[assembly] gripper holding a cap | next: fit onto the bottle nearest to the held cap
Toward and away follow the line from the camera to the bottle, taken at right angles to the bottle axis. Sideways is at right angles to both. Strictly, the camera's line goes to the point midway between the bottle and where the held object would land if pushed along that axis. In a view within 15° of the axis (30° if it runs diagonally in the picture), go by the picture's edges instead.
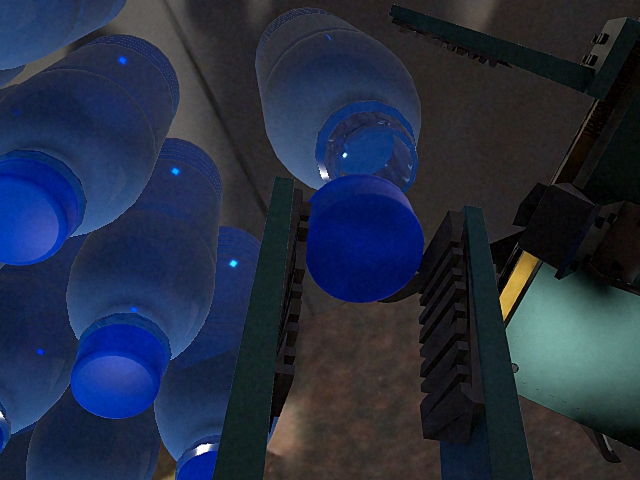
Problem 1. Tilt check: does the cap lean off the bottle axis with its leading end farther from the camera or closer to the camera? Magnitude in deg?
1° closer
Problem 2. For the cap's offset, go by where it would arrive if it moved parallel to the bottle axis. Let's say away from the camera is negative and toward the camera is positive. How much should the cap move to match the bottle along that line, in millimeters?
+1.7 mm
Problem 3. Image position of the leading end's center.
(356, 228)
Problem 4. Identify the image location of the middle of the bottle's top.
(376, 167)
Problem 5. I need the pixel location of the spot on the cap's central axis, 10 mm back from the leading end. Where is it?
(363, 246)
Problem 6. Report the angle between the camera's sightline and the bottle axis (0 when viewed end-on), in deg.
22
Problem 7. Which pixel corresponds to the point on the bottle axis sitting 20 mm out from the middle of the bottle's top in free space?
(392, 192)
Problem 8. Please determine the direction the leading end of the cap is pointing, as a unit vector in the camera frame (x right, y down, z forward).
[-0.11, -0.44, 0.89]
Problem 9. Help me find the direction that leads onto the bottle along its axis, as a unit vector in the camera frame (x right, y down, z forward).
[-0.12, -0.42, 0.90]
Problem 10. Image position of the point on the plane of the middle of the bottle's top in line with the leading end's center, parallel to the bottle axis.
(341, 193)
